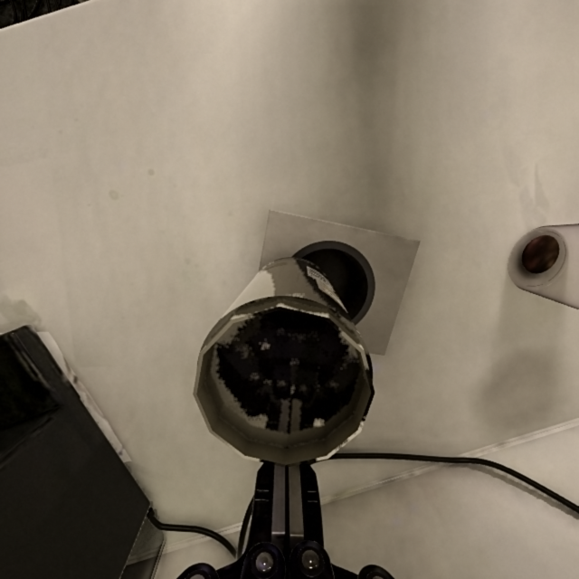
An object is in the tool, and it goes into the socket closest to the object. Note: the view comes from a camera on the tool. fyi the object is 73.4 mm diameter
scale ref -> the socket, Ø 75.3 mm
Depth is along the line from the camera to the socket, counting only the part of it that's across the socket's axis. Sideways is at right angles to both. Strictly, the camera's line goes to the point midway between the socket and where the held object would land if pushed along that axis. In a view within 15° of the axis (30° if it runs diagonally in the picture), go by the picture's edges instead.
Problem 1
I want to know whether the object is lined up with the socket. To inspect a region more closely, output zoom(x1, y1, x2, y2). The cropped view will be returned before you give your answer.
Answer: zoom(150, 170, 410, 430)
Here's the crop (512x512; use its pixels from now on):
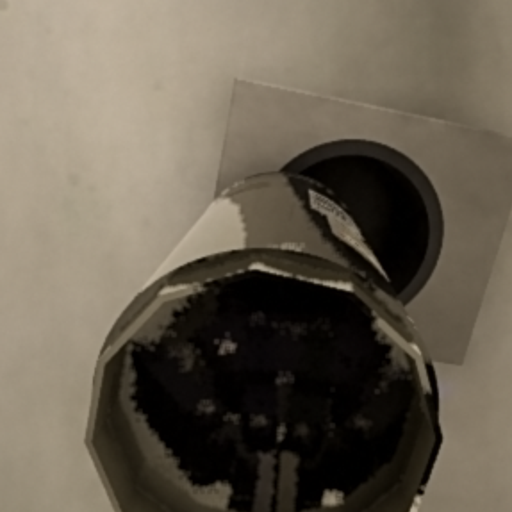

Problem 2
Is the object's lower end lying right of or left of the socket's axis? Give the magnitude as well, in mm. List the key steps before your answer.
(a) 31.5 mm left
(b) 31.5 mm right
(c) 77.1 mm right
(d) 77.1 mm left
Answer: Leading end at (277, 254), socket at (348, 237)
Gap along the axis ≈ 6.6 mm
Pushed straight in, it lands at (276, 250)
Its miss has a component of 69.4 px left
Scale that way ≈ 2.2 px/mm
Offset = 69.4 / 2.2 = 31.5 mm
Answer: a

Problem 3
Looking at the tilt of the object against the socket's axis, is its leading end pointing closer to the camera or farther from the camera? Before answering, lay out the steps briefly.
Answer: Leading end at (277, 254)
50 mm back along its center line: (274, 294)
If it were straight, that would be at (288, 295)
The difference has a component of 8.1 px closer to the camera
At about 2.71 px/mm, that's 8.1 / 2.71 = 3.0 mm
Its rear end leans asin(3.0 / 50) = 3° that way, so its leading end points farther from the camera
Answer: farther

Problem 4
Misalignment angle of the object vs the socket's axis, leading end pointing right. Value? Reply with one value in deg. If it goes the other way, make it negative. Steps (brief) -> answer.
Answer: Leading end at (277, 254)
50 mm back along its center line: (274, 294)
If it were straight, that would be at (288, 295)
The difference has a component of 11.9 px left
At about 2.87 px/mm, that's 11.9 / 2.87 = 4.1 mm
Its rear end leans asin(4.1 / 50) = 5° that way, so its leading end points right
Answer: 5
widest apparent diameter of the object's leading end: 166 px
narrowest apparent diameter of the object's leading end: 159 px
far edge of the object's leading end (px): (315, 323)
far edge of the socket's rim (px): (383, 304)
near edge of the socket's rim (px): (310, 165)
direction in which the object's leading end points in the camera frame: [0.03, -0.24, 0.97]
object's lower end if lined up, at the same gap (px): (351, 241)
